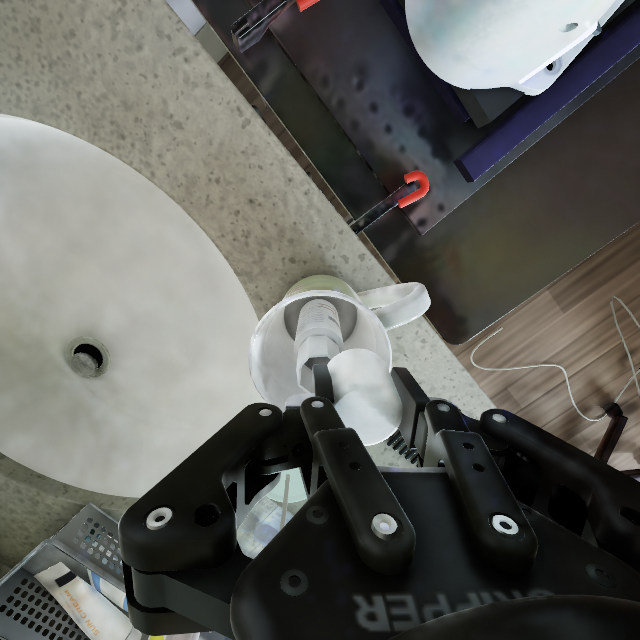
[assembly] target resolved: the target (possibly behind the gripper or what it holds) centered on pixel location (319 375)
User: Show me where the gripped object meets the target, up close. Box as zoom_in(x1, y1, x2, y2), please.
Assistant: zoom_in(260, 290, 430, 460)
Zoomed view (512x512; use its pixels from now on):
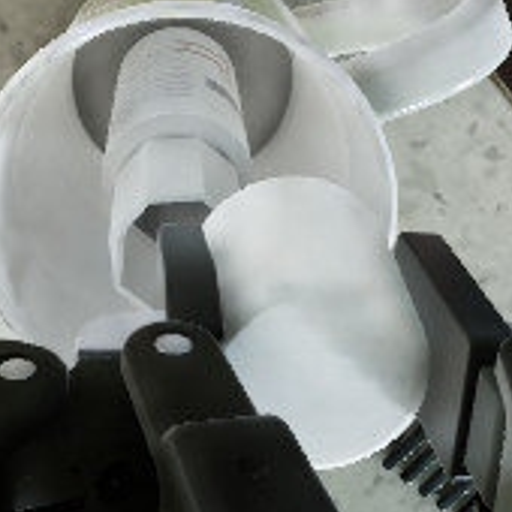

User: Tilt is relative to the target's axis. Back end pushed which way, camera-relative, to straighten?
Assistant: Toward the camera.

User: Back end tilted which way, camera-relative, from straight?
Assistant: Away from the camera.

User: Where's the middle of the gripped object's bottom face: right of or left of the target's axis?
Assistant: Right

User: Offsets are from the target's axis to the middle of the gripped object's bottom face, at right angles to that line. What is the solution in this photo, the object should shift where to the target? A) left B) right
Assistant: A

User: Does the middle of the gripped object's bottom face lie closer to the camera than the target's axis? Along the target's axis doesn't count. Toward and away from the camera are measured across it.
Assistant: Yes
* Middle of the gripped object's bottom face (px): (287,261)
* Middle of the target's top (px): (179,257)
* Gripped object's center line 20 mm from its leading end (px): (305,326)
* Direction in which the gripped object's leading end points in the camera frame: [-0.04, -0.34, 0.94]
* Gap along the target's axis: 22.7 mm
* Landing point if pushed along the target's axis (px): (274,208)
